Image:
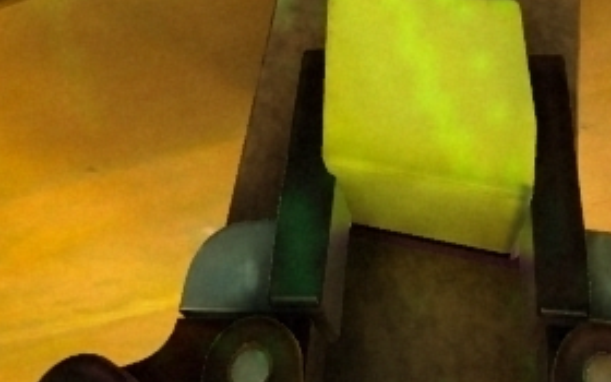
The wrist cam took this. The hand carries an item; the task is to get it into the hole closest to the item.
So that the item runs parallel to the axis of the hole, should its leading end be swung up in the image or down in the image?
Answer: Up
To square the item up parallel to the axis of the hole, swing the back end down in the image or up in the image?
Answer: Down
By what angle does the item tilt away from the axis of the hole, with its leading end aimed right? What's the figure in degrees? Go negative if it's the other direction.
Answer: 1
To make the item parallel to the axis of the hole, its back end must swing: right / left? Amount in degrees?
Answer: Right, 1°
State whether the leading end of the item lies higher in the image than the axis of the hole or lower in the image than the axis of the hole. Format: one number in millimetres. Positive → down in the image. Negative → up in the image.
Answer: 0
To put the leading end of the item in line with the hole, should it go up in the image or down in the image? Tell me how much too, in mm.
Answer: 0 mm
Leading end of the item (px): (425, 153)
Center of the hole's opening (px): (429, 153)
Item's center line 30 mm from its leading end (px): (423, 89)
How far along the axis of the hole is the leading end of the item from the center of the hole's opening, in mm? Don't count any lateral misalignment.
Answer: Can't tell exactly from nearly end-on: about 0 to 12 mm. A look from the side would settle it.
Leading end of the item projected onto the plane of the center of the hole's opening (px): (425, 155)
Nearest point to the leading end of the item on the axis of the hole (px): (429, 151)
